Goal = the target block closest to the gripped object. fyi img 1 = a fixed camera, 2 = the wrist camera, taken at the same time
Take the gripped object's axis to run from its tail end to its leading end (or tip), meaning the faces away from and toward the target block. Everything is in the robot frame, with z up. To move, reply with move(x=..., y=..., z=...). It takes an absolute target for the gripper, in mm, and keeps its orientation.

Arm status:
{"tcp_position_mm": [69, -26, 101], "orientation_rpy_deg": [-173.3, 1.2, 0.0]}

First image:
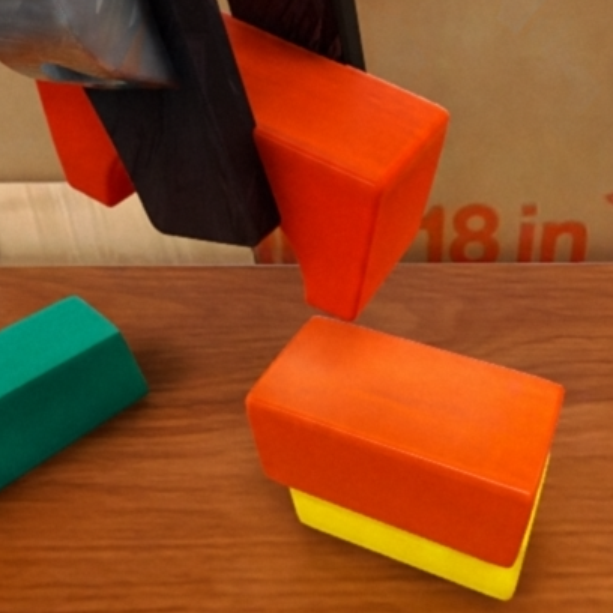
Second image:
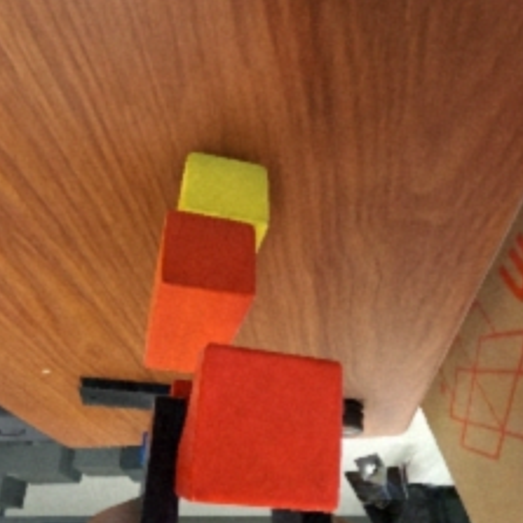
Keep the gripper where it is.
move(x=69, y=-26, z=101)

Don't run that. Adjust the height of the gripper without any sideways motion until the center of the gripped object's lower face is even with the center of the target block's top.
move(x=69, y=-26, z=73)
